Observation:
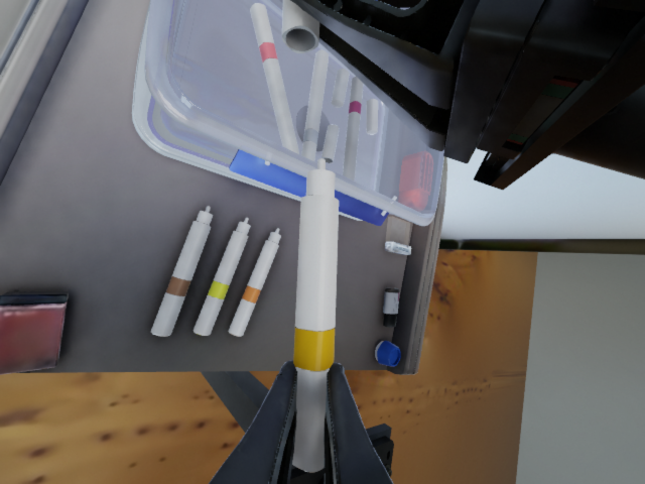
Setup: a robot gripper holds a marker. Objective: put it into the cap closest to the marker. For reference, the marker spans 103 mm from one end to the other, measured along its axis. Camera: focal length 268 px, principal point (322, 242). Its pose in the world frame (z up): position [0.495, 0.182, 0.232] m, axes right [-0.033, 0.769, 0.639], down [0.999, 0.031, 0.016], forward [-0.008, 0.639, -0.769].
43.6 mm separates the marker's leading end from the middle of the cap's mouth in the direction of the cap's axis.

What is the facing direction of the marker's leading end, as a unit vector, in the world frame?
[-0.99, 0.07, -0.08]
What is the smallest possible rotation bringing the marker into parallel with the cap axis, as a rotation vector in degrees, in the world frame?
[0, 5, 4]
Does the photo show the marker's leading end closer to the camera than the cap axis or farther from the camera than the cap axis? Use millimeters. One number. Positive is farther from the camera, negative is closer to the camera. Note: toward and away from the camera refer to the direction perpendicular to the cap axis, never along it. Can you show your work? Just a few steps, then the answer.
Leading end at (321, 158), cap at (300, 40)
Gap along the axis ≈ 43.6 mm
Pushed straight in, it lands at (325, 40)
Its miss has a component of 1.9 px closer to the camera
Scale that way ≈ 2.03 px/mm
Offset = 1.9 / 2.03 = 0.9 mm
So: -0.9
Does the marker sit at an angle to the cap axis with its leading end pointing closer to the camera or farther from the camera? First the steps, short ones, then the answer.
If it were straight, the marker would be seen about 72° from end-on
It's seen about 66° from end-on
Its back end leans 72 - 66 = 6° closer to the camera, so its leading end points farther from the camera
So: Farther
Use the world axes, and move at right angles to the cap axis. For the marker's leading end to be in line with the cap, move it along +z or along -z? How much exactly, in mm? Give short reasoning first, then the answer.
Move right ≈ -9.3 mm, along [0.00, 0.81, 0.59]
Move farther from the camera ≈ 0.9 mm, along [0.00, 0.59, -0.81]
z: -9.3 × 0.59 + 0.9 × -0.81 = -6.2 mm
So: 6.2 mm -z
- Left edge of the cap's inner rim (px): (285, 39)
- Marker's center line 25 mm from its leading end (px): (319, 225)
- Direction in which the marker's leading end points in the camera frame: [0.04, -0.99, 0.12]
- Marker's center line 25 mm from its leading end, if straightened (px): (319, 226)
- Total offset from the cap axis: 9.4 mm
